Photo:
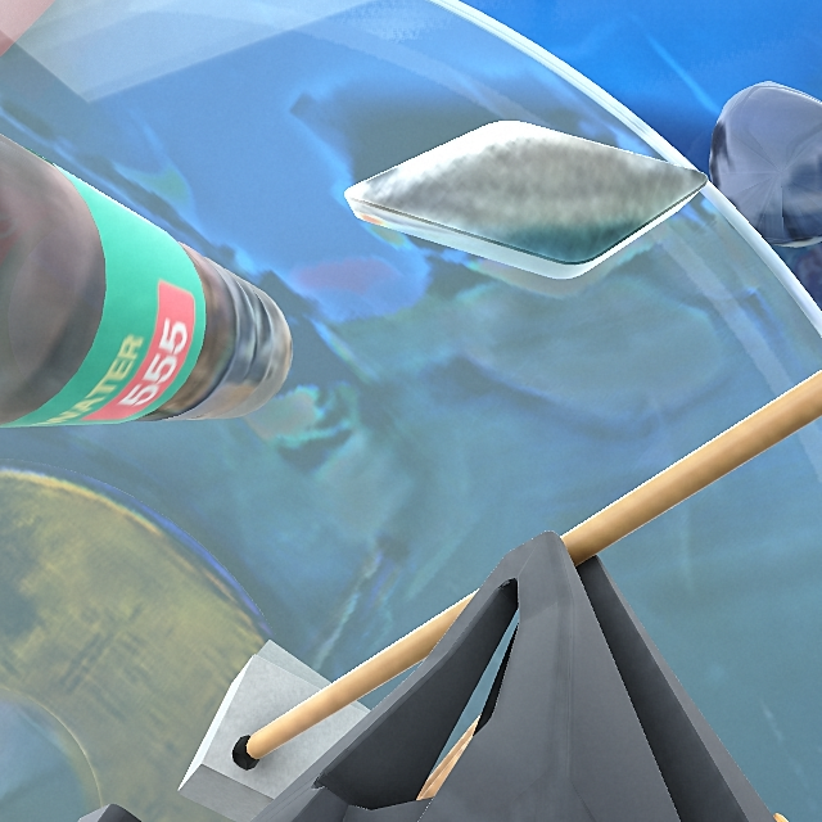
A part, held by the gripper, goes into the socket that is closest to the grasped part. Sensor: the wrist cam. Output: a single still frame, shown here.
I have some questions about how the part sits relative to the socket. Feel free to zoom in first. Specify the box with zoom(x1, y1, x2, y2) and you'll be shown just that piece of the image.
zoom(190, 670, 320, 800)
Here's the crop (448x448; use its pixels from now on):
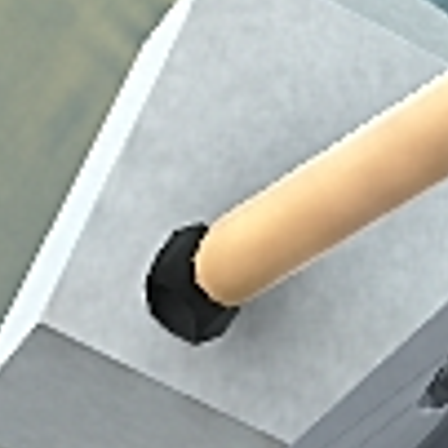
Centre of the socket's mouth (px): [198, 282]
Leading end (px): [226, 264]
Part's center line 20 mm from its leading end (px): [338, 194]
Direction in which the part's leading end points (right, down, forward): [-0.65, 0.61, 0.45]
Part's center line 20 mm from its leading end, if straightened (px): [307, 177]
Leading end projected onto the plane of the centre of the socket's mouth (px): [216, 274]
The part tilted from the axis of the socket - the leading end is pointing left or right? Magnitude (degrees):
10 degrees left
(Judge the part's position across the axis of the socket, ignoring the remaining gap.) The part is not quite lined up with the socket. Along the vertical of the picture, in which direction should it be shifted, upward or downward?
Downward
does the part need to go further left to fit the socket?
yes
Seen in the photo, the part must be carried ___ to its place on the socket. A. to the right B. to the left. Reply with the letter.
B
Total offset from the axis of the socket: 2 mm
